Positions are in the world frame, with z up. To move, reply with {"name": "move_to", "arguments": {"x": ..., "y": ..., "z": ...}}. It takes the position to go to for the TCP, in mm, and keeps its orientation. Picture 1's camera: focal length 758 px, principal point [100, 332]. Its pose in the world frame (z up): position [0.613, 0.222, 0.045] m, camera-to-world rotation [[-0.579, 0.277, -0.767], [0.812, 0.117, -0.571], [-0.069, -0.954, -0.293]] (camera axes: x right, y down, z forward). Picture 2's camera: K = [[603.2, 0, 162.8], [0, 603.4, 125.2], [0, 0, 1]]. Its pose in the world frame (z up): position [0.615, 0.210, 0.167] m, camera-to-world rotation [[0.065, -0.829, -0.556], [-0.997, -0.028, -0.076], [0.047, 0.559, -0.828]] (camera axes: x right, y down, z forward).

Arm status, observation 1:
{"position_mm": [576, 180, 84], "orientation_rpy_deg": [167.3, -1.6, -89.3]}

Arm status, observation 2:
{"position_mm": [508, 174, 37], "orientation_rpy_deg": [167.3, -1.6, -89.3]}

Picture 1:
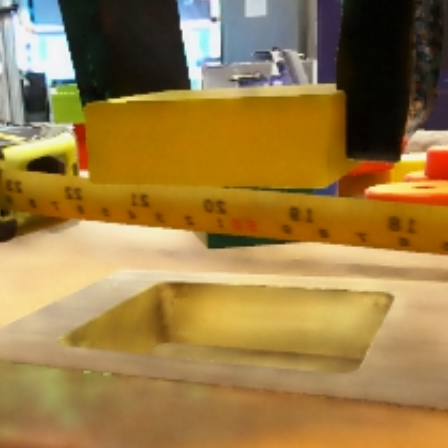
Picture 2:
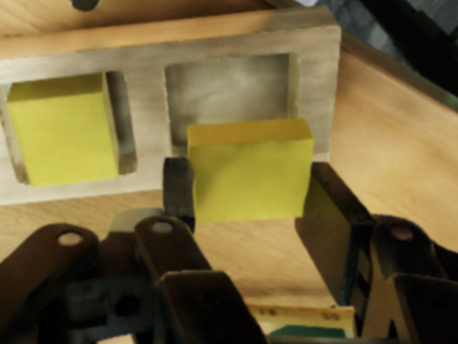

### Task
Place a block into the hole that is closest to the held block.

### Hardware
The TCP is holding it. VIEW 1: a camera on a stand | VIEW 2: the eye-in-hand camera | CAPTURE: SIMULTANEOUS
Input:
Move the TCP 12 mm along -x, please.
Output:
{"name": "move_to", "arguments": {"x": 496, "y": 174, "z": 37}}

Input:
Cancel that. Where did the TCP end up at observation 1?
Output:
[576, 180, 84]

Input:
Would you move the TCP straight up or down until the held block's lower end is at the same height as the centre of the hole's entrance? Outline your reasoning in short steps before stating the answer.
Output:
Now at [508, 174, 37]
Move by [0, 0, -21]
x: 508 + 0 = 508
y: 174 + 0 = 174
z: 37 - 21 = 16
Final answer: {"name": "move_to", "arguments": {"x": 508, "y": 174, "z": 16}}
